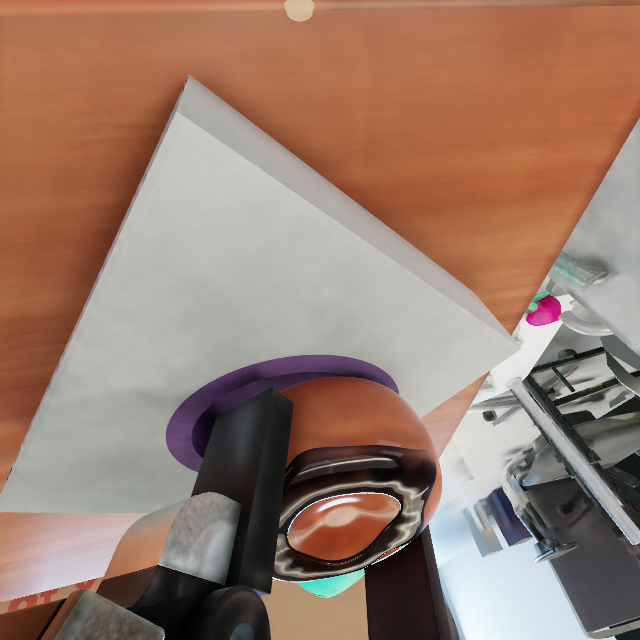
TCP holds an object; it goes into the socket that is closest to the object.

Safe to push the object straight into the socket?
Not yet. Swing the object's tail end 15° away from the camera, pivoting on its leading end. Move the object 9.6 mm left and 0.9 mm away from the camera. Then push it straight in.
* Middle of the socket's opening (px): [290, 430]
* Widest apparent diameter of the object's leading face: 184 px
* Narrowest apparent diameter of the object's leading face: 124 px
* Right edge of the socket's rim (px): [379, 409]
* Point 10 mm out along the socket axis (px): [295, 459]
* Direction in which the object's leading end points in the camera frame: [-0.17, -0.49, 0.86]
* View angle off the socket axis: 62°
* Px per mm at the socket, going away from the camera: 1.5
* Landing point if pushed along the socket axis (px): [318, 422]
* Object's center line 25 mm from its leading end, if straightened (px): [345, 535]
